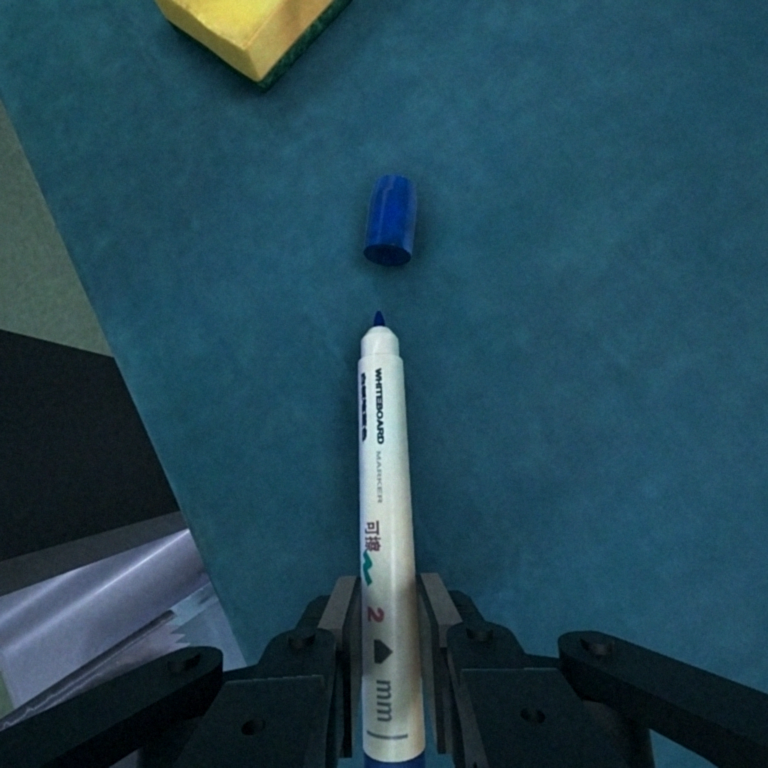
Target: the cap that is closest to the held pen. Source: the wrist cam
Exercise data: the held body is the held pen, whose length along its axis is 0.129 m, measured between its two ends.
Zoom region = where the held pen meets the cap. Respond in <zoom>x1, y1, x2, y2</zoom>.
<zoom>250, 190, 460, 400</zoom>
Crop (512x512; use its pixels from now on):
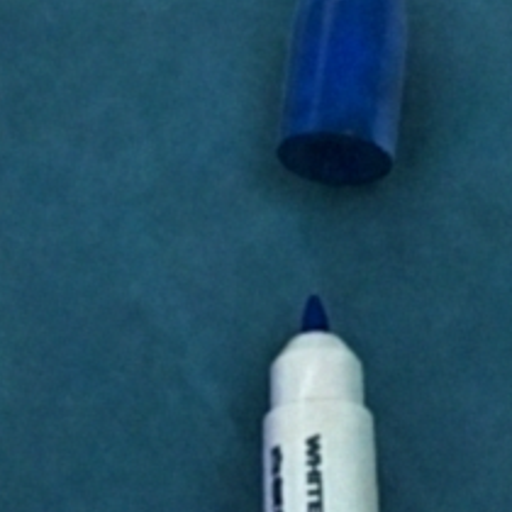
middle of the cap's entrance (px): (334, 161)
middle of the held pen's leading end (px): (313, 298)
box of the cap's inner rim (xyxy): [292, 141, 376, 180]
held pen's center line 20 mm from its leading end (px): (318, 419)
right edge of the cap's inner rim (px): (376, 166)
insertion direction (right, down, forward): [0.11, -0.99, 0.11]

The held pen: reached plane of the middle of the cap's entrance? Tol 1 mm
no
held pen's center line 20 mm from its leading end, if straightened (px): (298, 429)
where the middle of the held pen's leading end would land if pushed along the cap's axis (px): (332, 137)
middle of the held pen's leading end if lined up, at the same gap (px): (317, 314)

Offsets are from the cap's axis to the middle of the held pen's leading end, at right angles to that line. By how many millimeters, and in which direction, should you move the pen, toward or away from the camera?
8 mm away from the camera

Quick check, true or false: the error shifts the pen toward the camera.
True

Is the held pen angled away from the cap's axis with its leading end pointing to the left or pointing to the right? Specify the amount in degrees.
left, 7°

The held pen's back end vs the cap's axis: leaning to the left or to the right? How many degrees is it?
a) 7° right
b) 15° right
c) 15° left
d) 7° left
a

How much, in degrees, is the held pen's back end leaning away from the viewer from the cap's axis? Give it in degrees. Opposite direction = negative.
-15
